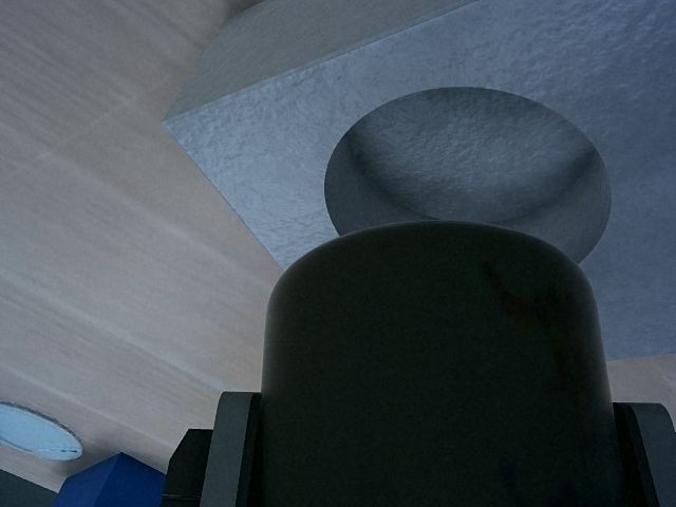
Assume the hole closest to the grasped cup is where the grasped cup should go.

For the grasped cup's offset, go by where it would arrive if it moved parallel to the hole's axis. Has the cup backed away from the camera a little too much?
No
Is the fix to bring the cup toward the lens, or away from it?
Away from the lens, 5 mm.
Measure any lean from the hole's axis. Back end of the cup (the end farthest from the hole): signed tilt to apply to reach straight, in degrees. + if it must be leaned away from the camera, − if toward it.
-16°
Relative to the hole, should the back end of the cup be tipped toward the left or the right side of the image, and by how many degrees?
Toward the left side, 9 degrees
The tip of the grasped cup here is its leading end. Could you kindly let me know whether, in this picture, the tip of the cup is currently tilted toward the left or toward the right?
The tip is tilted toward the left.
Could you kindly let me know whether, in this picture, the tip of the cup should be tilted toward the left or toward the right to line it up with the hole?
The tip should be tilted toward the right.
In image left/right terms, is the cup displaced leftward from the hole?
Yes
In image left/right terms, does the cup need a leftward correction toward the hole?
No
